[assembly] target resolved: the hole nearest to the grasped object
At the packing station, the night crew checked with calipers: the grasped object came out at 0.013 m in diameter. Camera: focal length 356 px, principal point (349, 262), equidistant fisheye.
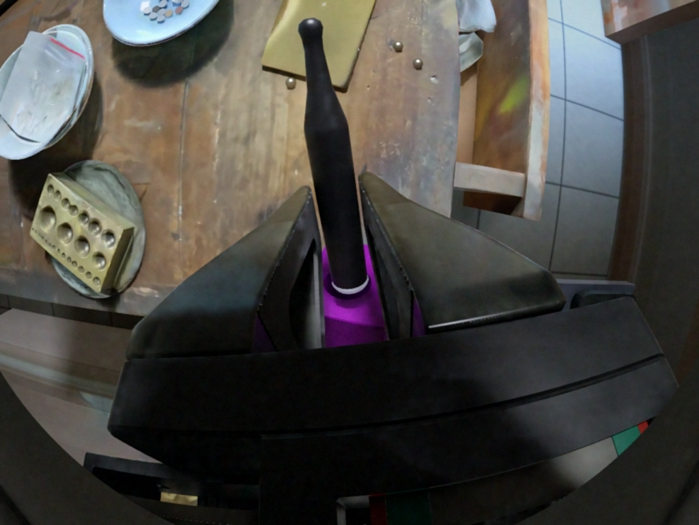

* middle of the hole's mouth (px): (347, 282)
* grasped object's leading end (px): (351, 285)
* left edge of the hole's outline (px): (323, 283)
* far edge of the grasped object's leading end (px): (350, 275)
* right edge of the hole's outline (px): (371, 281)
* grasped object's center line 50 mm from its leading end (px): (329, 152)
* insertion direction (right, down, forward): [0.02, 0.75, 0.66]
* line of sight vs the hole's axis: 46 deg
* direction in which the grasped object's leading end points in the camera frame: [0.12, 0.80, 0.58]
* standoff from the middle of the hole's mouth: 7.7 mm
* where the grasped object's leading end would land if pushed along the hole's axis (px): (351, 299)
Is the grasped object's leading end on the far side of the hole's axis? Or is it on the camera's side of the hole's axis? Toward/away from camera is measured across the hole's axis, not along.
camera's side
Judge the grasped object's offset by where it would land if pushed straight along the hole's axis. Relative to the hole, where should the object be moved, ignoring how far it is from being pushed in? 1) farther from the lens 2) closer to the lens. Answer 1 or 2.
1
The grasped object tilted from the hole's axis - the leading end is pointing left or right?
right
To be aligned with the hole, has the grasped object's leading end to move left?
yes
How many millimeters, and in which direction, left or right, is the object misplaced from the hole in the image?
1.2 mm, right
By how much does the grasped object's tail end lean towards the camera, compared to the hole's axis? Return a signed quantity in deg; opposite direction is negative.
-5
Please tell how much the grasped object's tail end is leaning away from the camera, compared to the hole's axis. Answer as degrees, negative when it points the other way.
5
